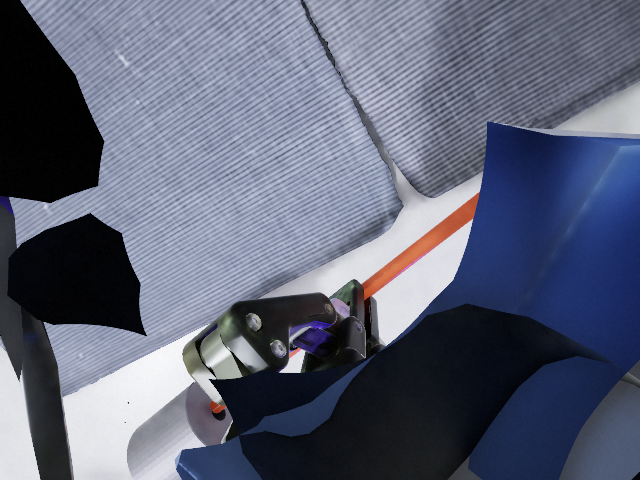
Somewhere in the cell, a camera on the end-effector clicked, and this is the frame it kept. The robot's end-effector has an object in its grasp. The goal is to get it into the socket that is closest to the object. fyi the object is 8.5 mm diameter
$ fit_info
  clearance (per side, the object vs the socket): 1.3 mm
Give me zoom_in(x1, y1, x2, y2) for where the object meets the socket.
zoom_in(150, 350, 250, 450)
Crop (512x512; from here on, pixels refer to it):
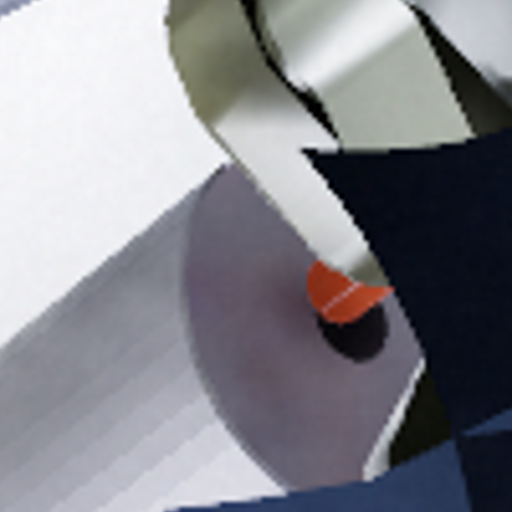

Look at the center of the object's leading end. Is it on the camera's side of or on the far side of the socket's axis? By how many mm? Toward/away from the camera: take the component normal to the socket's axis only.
camera's side, 1.8 mm

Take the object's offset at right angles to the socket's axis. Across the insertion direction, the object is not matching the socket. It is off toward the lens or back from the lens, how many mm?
Toward the lens, 1.8 mm.

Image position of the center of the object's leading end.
(333, 290)

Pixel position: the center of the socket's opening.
(351, 316)

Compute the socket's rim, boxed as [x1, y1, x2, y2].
[314, 273, 387, 361]

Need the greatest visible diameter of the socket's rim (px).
93 px

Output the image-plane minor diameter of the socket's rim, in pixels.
66 px

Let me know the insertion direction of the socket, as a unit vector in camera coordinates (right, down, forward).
[-0.73, 0.62, 0.29]

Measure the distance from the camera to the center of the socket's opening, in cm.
27.6 cm

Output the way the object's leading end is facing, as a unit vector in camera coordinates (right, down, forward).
[-0.73, 0.62, 0.29]

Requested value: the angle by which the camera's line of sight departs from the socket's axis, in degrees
48°

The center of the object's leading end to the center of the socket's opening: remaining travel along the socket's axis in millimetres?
1.5 mm

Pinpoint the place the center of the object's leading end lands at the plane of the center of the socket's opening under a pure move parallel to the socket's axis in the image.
(326, 296)

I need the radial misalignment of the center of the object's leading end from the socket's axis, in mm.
4.2 mm
